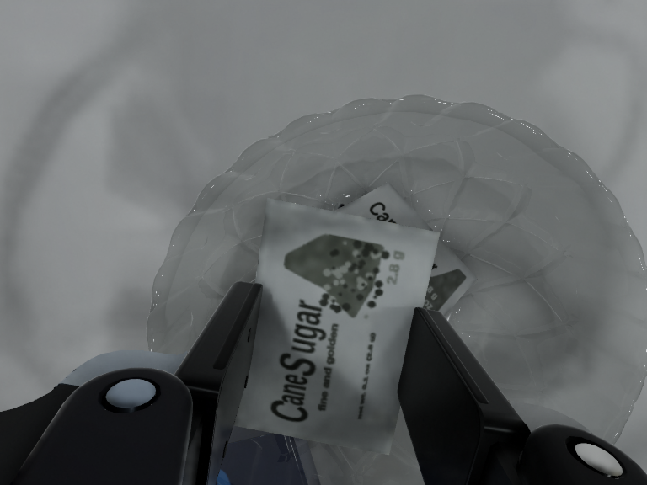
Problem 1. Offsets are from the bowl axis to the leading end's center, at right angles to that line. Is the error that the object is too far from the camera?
No

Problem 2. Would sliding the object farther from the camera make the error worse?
No

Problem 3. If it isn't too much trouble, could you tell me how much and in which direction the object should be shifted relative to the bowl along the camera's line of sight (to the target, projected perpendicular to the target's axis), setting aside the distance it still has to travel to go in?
13.3 mm away from the camera

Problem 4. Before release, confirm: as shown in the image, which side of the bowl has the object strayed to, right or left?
Left
